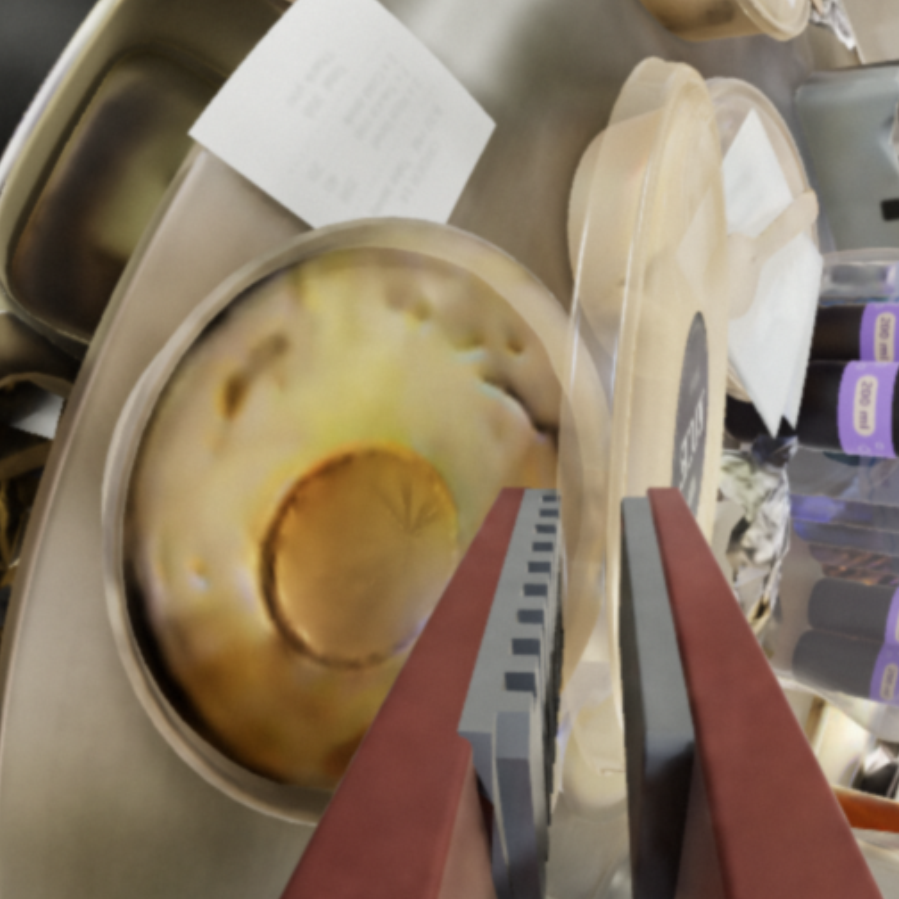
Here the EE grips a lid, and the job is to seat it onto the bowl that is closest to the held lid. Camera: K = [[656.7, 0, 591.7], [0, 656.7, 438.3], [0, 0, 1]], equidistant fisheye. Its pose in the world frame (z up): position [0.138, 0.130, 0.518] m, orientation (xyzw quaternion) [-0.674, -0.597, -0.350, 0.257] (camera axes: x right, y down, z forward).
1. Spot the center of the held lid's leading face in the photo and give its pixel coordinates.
(669, 419)
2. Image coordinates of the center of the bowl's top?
(430, 543)
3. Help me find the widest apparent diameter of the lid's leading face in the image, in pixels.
720 px
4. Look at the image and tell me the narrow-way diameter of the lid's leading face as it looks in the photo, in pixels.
144 px
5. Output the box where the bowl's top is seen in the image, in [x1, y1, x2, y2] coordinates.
[104, 216, 620, 829]
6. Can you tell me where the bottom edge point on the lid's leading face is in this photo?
(632, 752)
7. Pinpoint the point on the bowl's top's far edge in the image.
(616, 551)
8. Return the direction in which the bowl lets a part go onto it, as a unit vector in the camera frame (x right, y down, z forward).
[-0.78, -0.07, 0.62]
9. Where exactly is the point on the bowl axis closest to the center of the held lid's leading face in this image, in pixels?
(566, 583)
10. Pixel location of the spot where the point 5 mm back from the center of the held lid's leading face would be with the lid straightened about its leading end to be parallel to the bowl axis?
(689, 420)
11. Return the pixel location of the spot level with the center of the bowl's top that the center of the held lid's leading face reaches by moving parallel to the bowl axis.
(533, 410)
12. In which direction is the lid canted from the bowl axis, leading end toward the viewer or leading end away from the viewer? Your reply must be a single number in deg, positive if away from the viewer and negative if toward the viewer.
-23
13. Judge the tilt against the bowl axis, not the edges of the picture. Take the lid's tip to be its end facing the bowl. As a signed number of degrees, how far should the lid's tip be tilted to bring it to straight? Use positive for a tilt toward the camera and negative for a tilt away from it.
-23°
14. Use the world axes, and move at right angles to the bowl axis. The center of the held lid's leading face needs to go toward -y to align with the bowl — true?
Yes
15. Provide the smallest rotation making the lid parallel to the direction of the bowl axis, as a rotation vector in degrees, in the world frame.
[23, -4, 0]
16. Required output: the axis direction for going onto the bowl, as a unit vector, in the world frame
[0.00, 0.00, -1.00]
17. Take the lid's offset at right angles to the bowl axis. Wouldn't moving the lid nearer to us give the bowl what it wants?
Yes
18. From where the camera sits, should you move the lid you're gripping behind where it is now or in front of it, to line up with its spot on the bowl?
In front
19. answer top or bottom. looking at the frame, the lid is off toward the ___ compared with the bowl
top
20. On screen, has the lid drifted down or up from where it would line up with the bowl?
Up
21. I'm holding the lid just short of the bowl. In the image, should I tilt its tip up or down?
Up
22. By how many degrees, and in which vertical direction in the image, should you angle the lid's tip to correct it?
3° up
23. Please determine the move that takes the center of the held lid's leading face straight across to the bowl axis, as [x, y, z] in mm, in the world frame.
[25.5, -36.0, 0.0]
